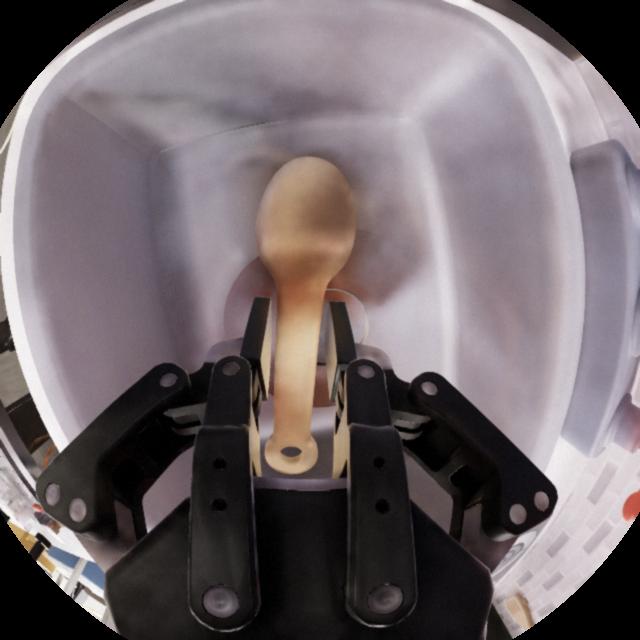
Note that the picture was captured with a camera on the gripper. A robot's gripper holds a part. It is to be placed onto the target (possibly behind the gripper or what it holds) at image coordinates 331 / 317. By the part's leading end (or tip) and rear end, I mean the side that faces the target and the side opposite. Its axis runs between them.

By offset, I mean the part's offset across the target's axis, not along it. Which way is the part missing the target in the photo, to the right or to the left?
It's missing it to the left.
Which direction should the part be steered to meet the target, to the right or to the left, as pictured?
It should be steered to the right.
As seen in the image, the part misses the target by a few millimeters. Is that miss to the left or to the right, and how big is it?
To the left, 17.9 mm
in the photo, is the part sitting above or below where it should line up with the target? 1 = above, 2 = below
2
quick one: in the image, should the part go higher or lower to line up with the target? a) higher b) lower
a
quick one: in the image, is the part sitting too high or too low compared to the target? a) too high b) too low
b
